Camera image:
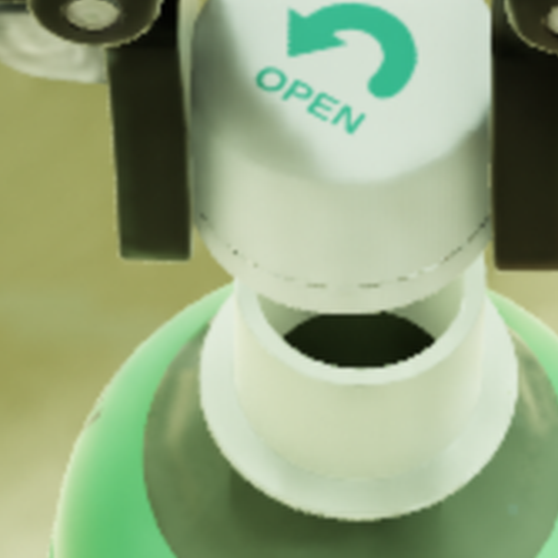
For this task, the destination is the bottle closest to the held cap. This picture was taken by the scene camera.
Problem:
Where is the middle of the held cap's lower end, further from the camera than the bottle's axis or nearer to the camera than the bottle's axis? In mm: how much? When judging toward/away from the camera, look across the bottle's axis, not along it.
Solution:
6 mm nearer

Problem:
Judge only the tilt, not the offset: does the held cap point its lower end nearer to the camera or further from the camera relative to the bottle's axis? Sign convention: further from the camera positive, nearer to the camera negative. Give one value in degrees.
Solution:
-4

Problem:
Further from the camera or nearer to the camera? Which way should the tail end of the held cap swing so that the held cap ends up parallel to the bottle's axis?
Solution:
Nearer

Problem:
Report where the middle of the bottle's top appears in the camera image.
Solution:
(359, 276)

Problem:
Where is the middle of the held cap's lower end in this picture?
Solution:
(347, 182)

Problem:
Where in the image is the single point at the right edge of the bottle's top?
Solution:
(487, 278)

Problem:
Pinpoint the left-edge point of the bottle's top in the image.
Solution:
(232, 274)

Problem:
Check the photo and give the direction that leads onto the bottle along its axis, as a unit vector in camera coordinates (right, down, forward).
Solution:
[0.01, 0.51, 0.86]

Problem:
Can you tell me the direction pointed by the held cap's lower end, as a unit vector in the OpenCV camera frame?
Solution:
[0.04, 0.56, 0.83]

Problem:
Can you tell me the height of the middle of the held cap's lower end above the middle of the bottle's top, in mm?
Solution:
28

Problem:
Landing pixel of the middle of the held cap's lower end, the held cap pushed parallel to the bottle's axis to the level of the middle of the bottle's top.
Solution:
(345, 329)

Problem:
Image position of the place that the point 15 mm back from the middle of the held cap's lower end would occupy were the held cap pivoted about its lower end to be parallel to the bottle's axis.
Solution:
(348, 99)

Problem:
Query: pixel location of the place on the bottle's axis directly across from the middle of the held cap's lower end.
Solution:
(362, 127)
